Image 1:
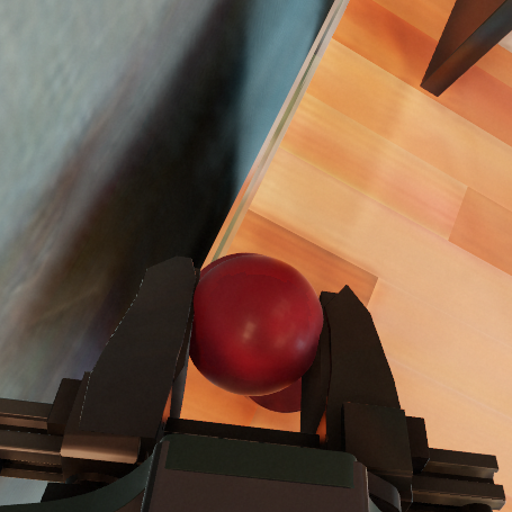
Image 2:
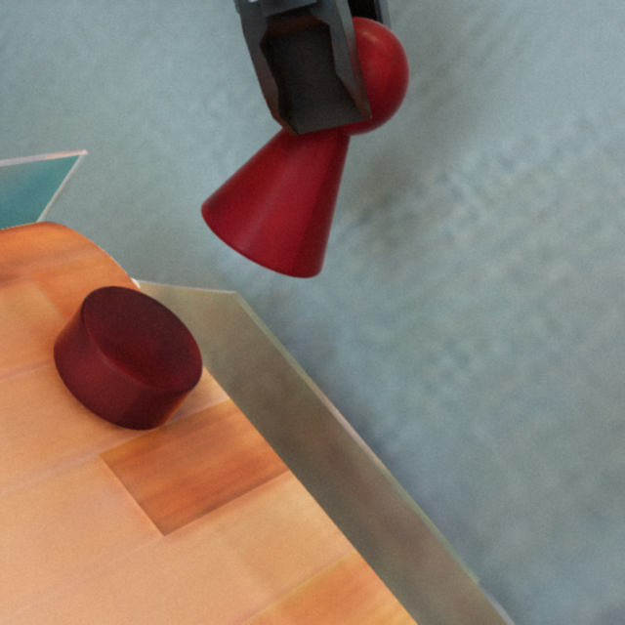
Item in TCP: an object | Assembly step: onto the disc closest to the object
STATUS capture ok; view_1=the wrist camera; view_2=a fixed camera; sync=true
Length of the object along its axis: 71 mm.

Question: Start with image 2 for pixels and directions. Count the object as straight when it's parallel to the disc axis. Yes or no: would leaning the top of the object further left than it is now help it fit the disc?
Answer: no

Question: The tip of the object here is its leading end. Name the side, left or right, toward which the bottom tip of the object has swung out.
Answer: right

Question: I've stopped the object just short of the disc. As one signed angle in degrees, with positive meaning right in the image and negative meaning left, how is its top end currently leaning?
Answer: -9°

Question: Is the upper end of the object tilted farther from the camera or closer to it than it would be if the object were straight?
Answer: farther

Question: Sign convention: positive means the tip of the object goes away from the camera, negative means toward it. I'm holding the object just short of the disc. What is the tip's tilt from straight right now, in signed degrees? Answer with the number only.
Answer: -10

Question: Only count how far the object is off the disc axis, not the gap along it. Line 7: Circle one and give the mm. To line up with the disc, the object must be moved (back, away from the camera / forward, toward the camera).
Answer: Forward, toward the camera, 24.1 mm

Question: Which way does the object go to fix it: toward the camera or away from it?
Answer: Toward the camera, 24.1 mm.

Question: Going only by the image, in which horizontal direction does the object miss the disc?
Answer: Rightward

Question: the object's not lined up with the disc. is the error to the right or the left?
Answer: to the right
